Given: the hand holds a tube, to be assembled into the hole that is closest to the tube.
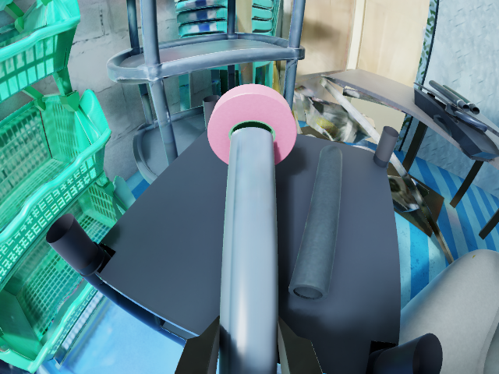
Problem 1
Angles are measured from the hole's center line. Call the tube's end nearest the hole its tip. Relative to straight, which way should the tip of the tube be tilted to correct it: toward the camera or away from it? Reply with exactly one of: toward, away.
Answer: away
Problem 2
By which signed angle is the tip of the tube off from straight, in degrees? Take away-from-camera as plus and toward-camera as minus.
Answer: -19°
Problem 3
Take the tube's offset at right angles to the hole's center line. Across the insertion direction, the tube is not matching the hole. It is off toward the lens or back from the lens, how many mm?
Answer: Toward the lens, 1.9 mm.
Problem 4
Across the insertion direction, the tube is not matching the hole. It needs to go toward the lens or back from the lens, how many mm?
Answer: Back from the lens, 1.9 mm.
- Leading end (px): (252, 137)
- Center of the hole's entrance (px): (252, 135)
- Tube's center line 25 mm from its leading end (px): (251, 163)
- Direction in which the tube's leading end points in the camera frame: [0.02, -0.87, 0.49]
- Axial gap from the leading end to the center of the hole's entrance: 6.5 mm
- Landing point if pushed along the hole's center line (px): (252, 133)
